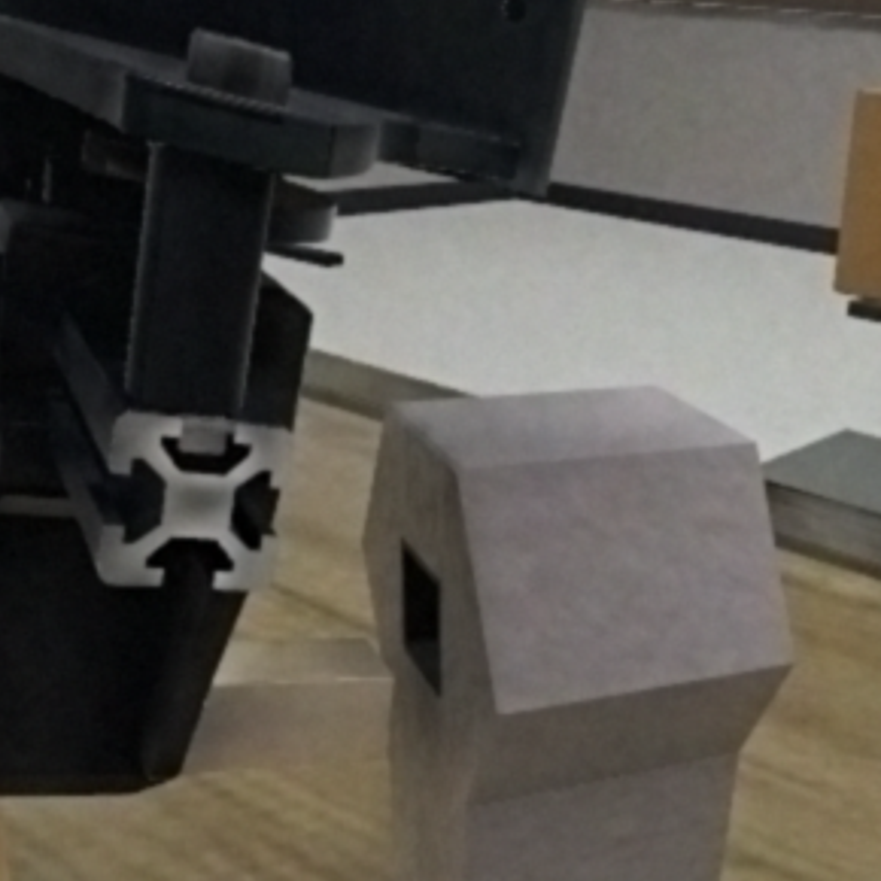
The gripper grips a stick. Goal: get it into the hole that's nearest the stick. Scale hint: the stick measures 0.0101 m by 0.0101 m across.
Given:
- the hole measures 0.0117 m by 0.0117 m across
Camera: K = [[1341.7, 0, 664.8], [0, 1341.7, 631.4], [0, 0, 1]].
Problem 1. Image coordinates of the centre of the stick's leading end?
(375, 697)

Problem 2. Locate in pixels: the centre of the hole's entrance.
(420, 616)

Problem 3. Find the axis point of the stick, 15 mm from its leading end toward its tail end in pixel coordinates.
(234, 704)

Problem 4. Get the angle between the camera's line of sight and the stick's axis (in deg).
71°

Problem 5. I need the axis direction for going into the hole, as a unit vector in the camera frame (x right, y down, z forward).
[0.89, -0.14, 0.44]

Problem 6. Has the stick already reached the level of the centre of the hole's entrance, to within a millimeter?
No

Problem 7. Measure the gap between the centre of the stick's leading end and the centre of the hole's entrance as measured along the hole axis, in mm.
5 mm

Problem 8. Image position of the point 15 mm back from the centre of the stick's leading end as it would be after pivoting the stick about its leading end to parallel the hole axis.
(233, 720)

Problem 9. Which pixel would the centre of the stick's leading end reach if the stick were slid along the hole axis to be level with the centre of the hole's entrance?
(417, 690)

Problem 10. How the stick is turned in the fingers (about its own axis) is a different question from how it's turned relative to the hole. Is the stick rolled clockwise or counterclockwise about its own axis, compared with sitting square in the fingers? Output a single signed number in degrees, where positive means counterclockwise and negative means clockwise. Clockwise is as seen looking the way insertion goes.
0

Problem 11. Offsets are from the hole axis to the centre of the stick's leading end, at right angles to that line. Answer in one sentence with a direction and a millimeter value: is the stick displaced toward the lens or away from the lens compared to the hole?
It is displaced 6 mm away from the lens.

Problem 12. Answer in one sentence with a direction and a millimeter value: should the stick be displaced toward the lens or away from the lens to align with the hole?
It should be displaced 6 mm toward the lens.

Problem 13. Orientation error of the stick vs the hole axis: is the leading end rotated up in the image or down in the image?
Down

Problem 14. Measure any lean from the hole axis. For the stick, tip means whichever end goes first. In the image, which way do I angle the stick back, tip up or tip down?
Tip up

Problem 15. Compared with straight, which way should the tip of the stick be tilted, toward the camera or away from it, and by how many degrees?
Toward the camera, 5°

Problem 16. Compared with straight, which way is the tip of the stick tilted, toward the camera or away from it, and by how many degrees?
Away from the camera, 5°

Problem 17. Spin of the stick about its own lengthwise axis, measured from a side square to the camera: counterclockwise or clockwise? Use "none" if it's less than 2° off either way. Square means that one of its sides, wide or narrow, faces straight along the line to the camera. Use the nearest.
Clockwise

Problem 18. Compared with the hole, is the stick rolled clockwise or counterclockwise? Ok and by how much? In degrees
Clockwise, 1°

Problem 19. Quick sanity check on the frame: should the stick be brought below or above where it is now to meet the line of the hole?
Above

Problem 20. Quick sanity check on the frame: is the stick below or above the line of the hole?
Below
